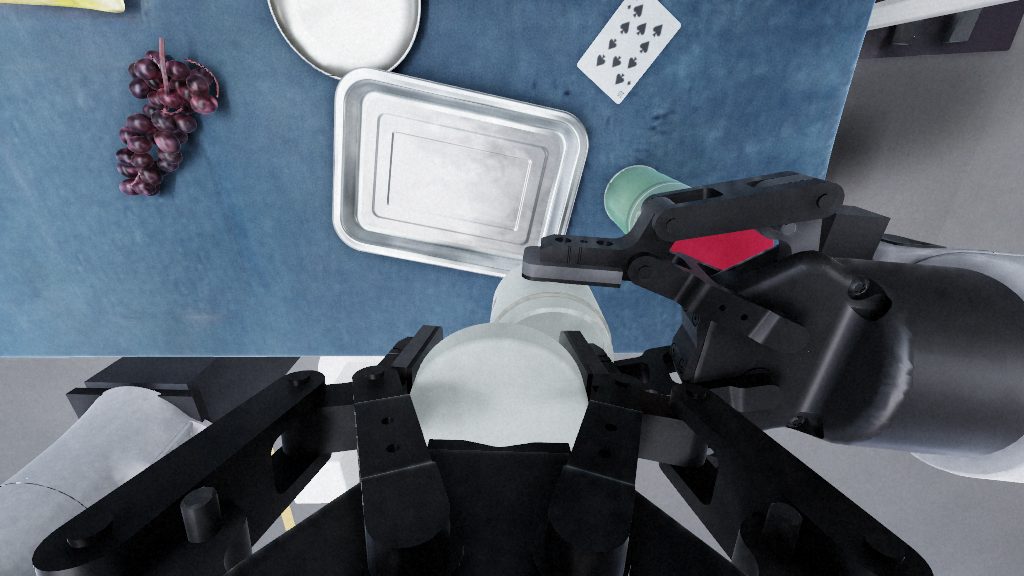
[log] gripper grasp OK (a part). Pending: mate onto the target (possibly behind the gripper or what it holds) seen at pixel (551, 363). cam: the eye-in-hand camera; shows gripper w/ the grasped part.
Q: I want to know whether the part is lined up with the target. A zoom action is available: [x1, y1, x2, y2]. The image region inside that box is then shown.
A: [330, 156, 750, 576]
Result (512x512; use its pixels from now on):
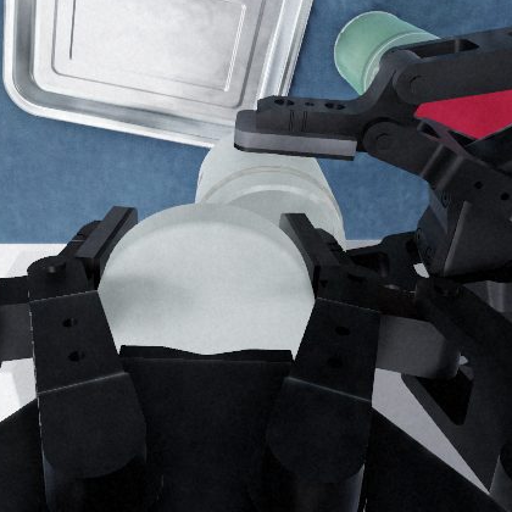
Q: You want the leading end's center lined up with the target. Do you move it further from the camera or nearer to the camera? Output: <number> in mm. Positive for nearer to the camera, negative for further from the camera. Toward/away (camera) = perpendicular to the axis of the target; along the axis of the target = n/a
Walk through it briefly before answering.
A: Leading end at (206, 293), target at (269, 252)
Gap along the axis ≈ 19.7 mm
Pushed straight on, it lands at (208, 249)
Its miss has a component of 6.0 px nearer to the camera
Scale that way ≈ 2.83 px/mm
Offset = 6.0 / 2.83 = 2.1 mm
Final answer: -2.1
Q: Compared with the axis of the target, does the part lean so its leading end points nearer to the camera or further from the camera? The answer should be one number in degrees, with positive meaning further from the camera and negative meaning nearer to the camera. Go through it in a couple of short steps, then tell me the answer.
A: If it were straight, the part would be seen about 40° from end-on
It's seen about 38° from end-on
Its back end leans 40 - 38 = 2° nearer to the camera, so its leading end points further from the camera
Final answer: 2
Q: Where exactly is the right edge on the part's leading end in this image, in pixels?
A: (309, 288)
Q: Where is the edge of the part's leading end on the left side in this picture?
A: (104, 298)
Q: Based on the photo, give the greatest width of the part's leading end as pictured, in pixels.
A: 206
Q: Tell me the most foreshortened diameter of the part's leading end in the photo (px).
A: 168
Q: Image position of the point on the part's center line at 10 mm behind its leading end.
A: (205, 320)
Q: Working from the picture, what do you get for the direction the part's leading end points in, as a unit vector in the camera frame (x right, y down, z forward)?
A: [-0.01, -0.39, 0.92]
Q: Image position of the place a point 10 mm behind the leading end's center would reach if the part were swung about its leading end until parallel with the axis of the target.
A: (205, 321)
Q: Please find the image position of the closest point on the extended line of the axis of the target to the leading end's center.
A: (276, 296)
